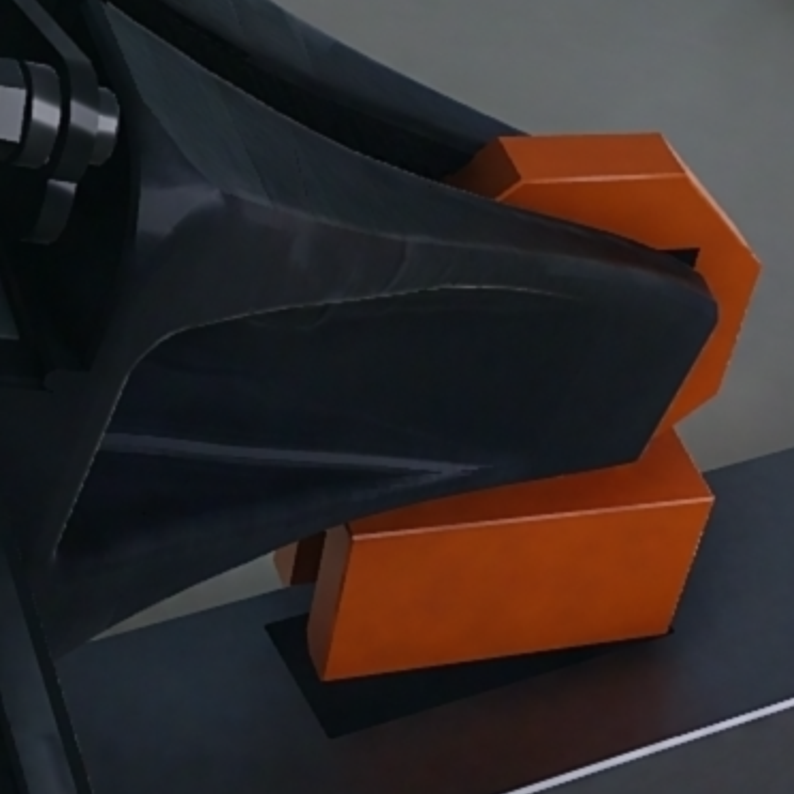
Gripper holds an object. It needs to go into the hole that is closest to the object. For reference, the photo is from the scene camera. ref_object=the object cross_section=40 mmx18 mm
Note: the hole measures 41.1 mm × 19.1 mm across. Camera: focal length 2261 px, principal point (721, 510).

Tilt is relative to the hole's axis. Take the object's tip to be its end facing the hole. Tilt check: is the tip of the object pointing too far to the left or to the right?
left

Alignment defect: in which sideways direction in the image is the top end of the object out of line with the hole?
Right

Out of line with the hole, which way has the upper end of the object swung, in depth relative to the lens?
Toward the lens

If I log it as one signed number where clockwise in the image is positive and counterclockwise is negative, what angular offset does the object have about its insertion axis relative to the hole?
4.9°
